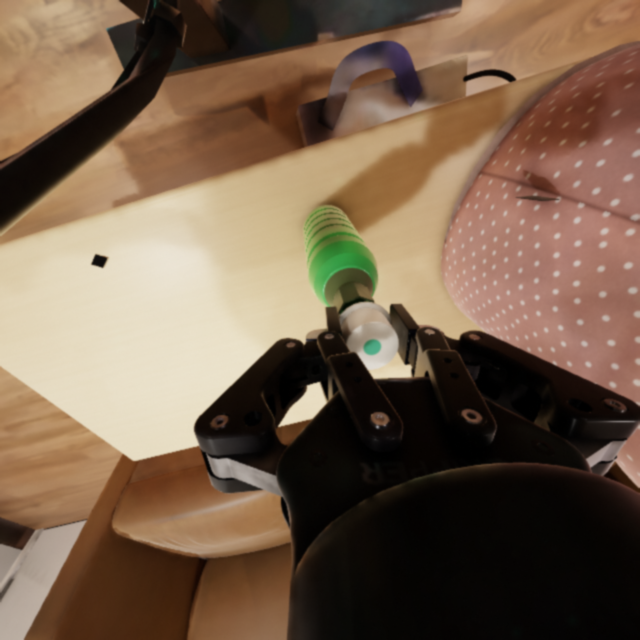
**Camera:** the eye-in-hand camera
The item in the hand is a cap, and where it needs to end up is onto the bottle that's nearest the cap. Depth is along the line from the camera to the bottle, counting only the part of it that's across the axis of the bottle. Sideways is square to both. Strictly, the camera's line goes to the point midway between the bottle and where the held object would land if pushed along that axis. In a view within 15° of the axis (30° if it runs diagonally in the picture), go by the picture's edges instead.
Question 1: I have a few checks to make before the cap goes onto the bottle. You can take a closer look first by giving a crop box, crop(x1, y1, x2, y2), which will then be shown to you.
crop(300, 260, 430, 390)
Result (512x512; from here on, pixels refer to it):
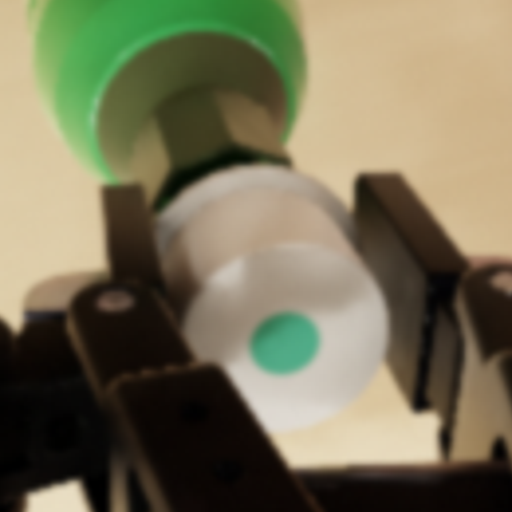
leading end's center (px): (249, 269)
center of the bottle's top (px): (226, 215)
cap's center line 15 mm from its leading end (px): (271, 314)
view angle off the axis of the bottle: 36.3 deg
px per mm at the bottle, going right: 5.7
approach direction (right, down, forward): [-0.09, -0.57, 0.82]
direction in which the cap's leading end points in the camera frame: [-0.07, -0.41, 0.91]
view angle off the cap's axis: 29.1 deg
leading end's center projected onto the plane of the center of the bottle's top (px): (224, 204)
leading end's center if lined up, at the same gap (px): (251, 282)

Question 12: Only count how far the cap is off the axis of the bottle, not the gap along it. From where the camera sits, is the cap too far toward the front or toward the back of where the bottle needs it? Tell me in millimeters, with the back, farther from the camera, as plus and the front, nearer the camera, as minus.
-3 mm

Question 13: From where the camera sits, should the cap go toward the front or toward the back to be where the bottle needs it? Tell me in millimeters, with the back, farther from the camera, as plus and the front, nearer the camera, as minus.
+3 mm

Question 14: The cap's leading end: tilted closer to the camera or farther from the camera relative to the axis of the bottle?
farther
